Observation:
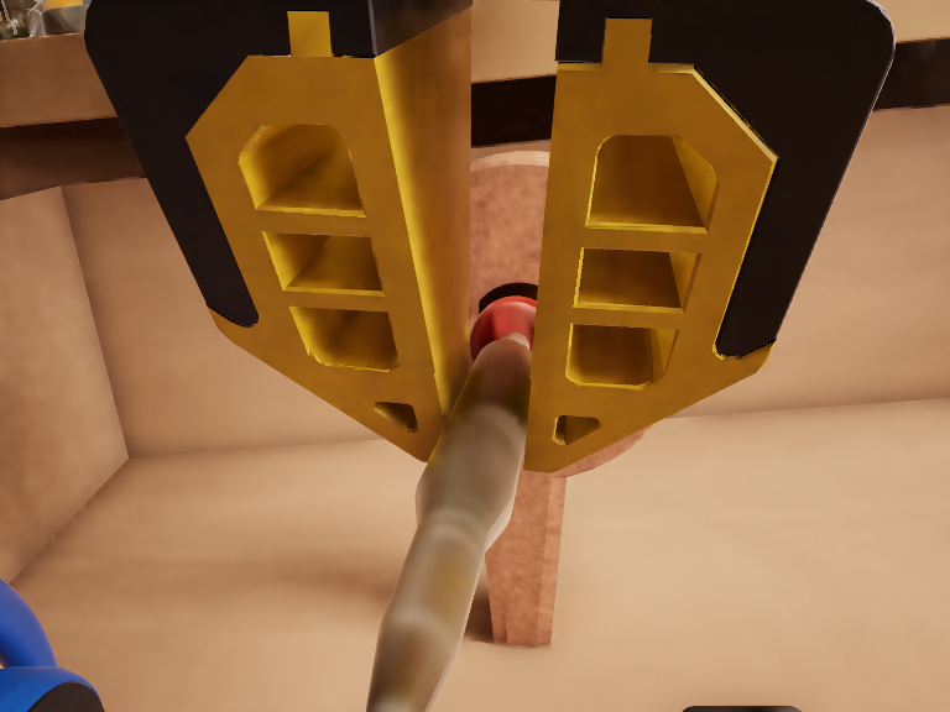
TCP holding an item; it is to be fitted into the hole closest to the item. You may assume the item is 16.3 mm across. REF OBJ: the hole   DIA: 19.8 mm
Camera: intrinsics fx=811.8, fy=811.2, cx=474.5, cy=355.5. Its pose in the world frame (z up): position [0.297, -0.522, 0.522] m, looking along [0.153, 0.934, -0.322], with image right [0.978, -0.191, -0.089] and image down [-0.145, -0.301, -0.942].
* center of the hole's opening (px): (520, 332)
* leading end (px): (516, 337)
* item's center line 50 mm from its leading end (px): (485, 434)
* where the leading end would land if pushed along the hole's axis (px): (518, 330)
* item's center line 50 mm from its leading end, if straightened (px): (483, 458)

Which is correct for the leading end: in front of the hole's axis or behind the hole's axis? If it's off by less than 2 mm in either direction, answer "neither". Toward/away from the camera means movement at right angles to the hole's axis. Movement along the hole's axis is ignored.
neither

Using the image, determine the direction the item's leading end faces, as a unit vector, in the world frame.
[0.31, 0.95, -0.07]

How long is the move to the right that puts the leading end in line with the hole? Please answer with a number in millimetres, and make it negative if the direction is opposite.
0.4

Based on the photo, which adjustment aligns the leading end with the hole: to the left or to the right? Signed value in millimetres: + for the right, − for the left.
0.4

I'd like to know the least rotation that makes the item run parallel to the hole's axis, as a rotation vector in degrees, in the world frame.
[4, -1, -1]

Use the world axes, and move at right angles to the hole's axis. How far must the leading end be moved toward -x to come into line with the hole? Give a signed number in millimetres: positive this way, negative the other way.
-0.2

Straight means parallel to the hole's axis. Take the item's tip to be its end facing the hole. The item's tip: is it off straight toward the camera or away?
Away, by 4°.

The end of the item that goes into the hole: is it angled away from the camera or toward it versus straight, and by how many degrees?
Away from the camera, 4°
